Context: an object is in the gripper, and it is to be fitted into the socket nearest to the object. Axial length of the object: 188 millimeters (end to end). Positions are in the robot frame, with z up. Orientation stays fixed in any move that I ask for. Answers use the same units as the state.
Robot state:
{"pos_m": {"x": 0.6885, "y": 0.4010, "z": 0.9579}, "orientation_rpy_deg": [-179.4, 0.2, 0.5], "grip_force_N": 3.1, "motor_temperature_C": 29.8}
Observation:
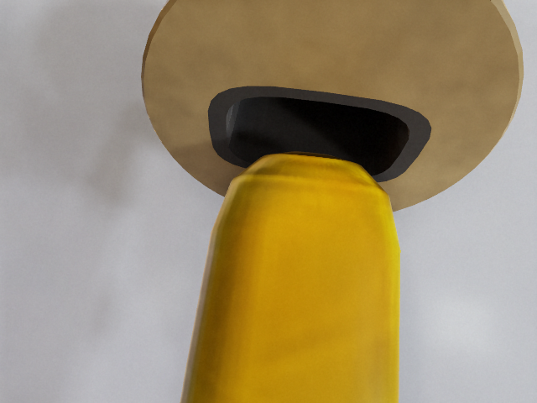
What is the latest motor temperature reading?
29.8 C
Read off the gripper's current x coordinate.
0.6885
